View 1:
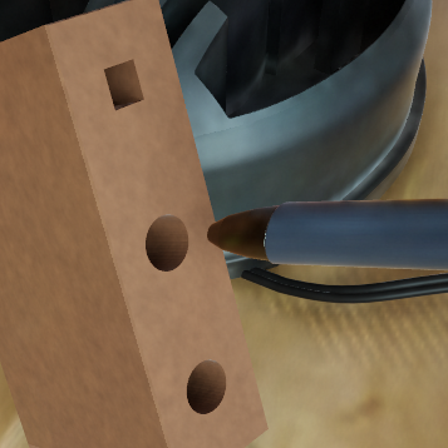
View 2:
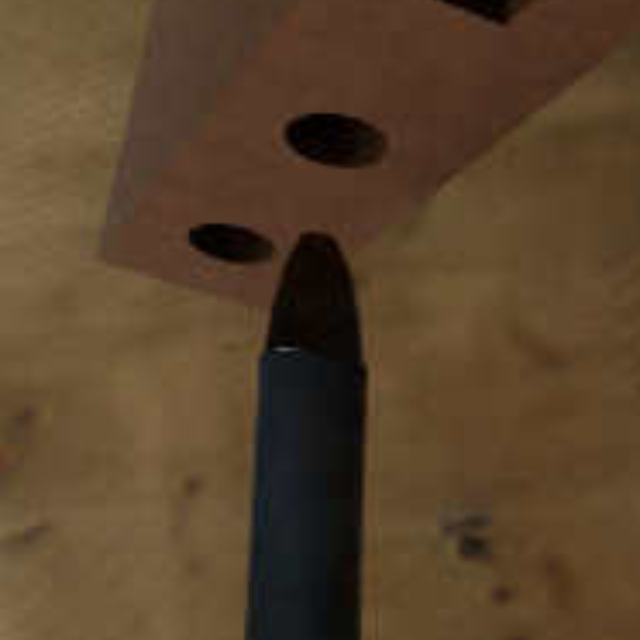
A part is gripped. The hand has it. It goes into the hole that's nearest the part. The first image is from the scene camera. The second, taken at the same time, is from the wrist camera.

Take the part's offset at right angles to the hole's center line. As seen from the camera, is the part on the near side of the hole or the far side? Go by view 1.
near
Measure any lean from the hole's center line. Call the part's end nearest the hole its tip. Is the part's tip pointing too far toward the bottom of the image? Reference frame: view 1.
No
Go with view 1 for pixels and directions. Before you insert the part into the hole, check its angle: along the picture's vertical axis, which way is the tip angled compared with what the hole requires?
Up
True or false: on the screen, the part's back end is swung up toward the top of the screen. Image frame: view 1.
False
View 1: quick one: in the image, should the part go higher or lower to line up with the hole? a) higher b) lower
b
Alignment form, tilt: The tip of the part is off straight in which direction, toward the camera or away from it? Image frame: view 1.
The tip is off straight by 9.1° toward the camera.
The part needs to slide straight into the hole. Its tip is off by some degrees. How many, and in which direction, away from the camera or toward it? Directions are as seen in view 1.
9.1 degrees, toward the camera.
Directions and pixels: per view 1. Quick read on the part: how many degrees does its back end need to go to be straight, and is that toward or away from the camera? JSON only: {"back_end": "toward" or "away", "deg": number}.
{"back_end": "toward", "deg": 9.1}
